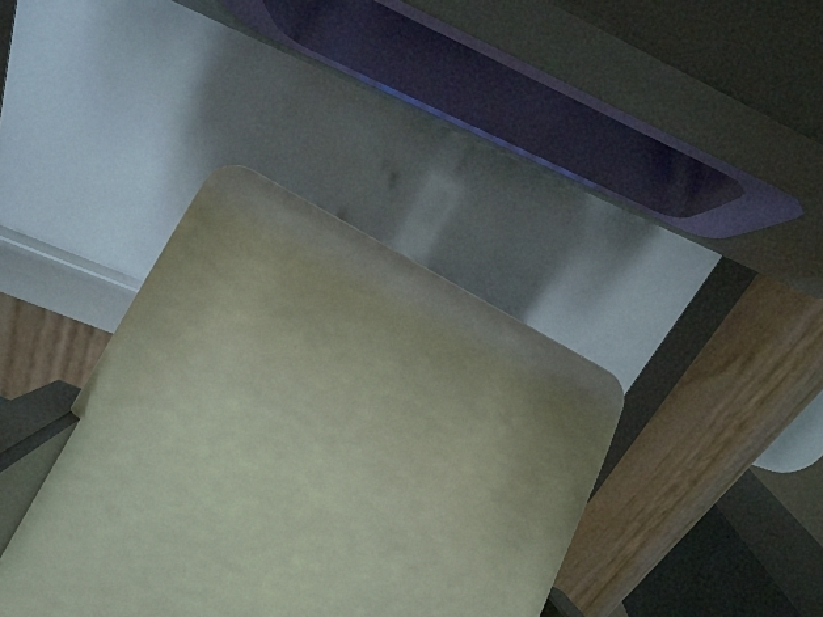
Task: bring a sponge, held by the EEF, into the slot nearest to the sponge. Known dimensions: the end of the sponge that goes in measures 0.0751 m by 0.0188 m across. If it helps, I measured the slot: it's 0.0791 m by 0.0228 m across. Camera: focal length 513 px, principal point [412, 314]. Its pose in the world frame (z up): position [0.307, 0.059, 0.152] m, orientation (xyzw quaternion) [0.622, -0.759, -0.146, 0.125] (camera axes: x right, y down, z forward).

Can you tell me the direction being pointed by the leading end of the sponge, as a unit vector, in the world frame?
[0.66, -0.57, -0.48]
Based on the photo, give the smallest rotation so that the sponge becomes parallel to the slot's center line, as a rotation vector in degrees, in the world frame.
[-3, -8, 5]
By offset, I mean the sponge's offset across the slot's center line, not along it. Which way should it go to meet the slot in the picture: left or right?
Left
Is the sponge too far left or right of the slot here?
right
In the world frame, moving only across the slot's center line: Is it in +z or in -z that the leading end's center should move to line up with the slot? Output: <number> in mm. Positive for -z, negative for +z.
-5.1
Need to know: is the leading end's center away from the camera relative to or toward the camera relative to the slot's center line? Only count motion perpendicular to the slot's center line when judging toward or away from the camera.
Away
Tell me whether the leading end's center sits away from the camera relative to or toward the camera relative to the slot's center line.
Away
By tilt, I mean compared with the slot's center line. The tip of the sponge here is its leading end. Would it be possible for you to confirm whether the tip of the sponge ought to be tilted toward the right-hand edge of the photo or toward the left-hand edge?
It ought to be tilted toward the left-hand edge.
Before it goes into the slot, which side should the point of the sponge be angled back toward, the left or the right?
It should be angled back toward the left.
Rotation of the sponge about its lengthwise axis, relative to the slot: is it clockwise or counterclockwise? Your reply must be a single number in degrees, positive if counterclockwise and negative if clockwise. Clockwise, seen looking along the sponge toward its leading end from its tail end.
-5.4
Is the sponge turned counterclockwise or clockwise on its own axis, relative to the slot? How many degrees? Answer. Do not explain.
Clockwise, 5.4°
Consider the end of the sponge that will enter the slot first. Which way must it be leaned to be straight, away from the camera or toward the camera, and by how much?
Toward the camera, 9.8°
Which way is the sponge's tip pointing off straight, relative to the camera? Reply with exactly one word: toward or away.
away
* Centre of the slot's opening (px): [502, 107]
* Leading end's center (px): [444, 286]
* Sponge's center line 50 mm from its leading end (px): [300, 587]
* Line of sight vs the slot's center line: 66.4°
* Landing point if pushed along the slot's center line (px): [508, 126]
